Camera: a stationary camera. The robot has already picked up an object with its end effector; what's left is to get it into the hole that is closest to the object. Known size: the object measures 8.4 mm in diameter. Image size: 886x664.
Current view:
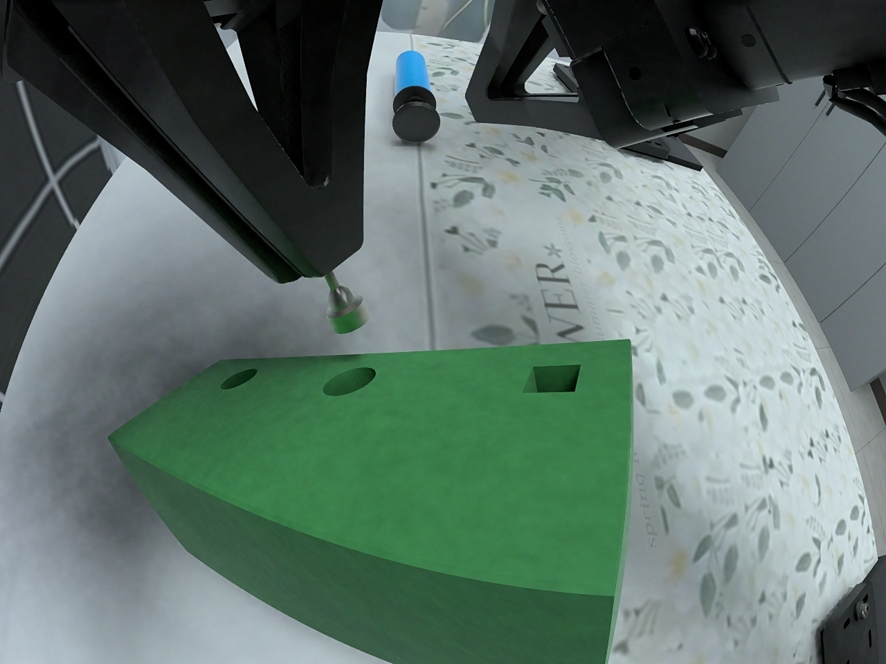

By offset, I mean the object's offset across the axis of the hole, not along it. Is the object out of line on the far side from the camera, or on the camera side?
On the far side from the camera, 8 mm.
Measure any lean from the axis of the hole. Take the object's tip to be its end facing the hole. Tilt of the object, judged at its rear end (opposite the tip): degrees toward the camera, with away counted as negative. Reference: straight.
11°
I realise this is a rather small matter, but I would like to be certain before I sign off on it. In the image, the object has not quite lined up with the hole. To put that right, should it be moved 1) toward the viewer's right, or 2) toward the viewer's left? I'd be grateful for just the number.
2
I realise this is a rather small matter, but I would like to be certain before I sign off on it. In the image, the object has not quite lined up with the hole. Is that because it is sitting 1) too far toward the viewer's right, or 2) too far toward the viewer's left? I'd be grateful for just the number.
1
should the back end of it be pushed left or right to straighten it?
right
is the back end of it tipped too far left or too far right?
left
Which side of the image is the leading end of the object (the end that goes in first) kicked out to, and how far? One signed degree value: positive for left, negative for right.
-7°
